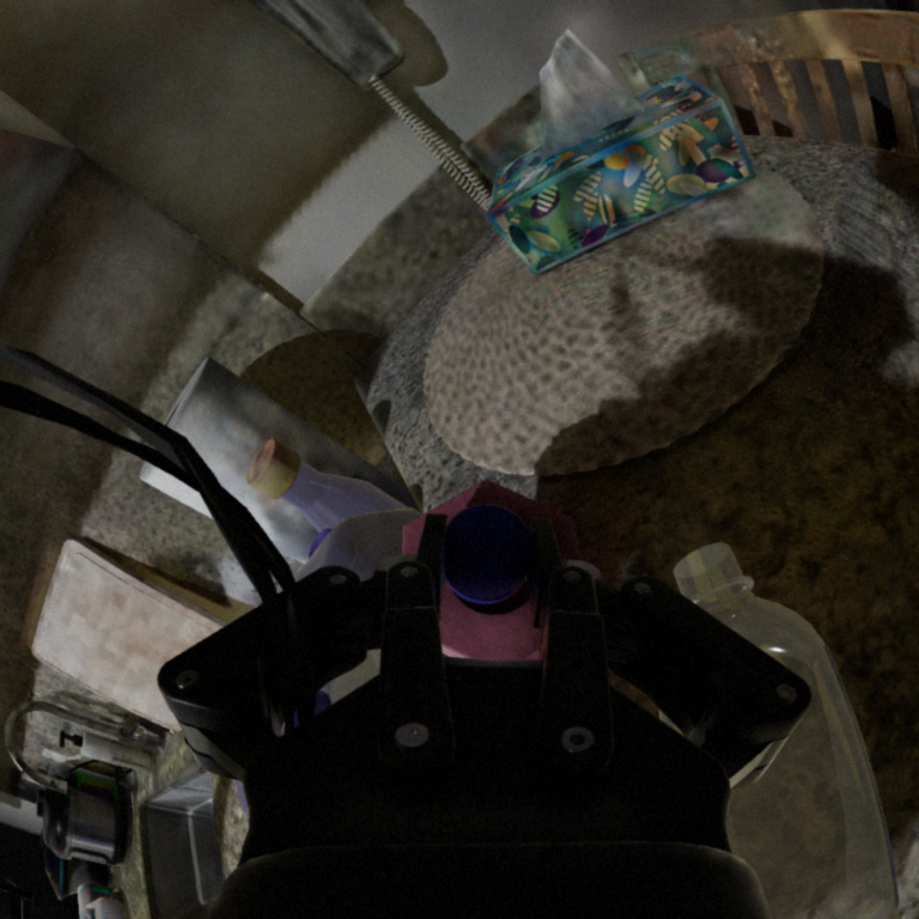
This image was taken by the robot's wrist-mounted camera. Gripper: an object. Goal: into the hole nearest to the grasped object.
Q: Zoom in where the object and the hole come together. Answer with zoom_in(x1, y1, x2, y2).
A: zoom_in(360, 440, 580, 660)
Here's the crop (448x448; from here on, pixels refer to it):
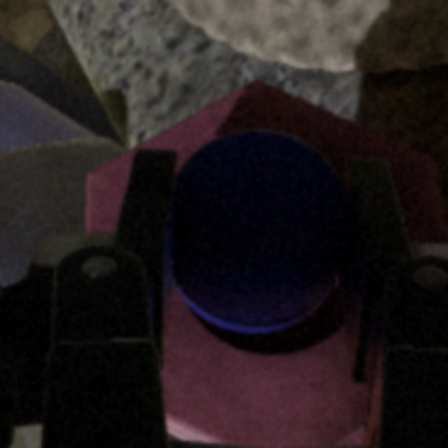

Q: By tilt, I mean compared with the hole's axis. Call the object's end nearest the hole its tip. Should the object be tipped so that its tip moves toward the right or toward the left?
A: Its tip should move toward the left.

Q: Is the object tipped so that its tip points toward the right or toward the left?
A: Its tip points toward the right.

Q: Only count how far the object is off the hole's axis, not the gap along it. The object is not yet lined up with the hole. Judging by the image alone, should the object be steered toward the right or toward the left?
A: Toward the right

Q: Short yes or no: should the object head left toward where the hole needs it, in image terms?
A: No

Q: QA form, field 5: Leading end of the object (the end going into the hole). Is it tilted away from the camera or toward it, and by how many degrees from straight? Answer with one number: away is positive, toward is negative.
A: -7°

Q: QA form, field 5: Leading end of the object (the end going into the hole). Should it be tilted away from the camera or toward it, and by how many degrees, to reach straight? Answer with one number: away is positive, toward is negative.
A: 7°
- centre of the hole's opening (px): [272, 263]
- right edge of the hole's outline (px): [364, 283]
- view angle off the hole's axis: 19°
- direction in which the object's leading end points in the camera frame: [0.00, 0.64, 0.77]
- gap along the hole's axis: 4.7 mm
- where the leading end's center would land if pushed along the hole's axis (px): [252, 262]
